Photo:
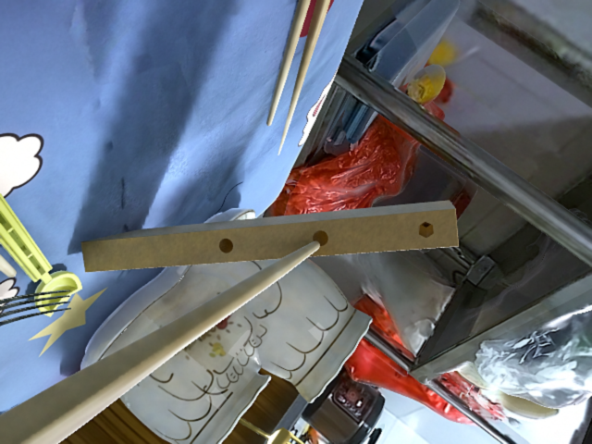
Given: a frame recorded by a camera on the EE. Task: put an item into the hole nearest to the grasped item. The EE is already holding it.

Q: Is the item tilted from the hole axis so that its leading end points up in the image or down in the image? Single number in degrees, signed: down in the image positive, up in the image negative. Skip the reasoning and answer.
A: -1
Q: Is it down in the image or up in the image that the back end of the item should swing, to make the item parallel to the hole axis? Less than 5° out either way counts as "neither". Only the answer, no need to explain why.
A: neither
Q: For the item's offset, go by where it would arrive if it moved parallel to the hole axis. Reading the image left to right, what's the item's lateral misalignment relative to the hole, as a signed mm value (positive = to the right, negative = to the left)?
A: -2 mm
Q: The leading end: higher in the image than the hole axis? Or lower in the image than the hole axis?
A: lower
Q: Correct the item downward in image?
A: No
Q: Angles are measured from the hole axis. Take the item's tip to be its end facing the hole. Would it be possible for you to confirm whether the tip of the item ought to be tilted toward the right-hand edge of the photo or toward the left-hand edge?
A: It ought to be tilted toward the left-hand edge.
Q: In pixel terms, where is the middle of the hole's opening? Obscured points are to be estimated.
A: (320, 238)
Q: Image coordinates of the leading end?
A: (316, 244)
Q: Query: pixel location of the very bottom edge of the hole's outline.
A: (320, 246)
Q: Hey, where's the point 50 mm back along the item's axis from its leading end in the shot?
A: (279, 269)
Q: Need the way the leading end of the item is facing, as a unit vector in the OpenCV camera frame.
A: [0.31, -0.13, 0.94]
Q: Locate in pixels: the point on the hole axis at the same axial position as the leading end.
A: (320, 238)
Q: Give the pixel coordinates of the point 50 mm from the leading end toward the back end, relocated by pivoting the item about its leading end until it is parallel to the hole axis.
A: (286, 266)
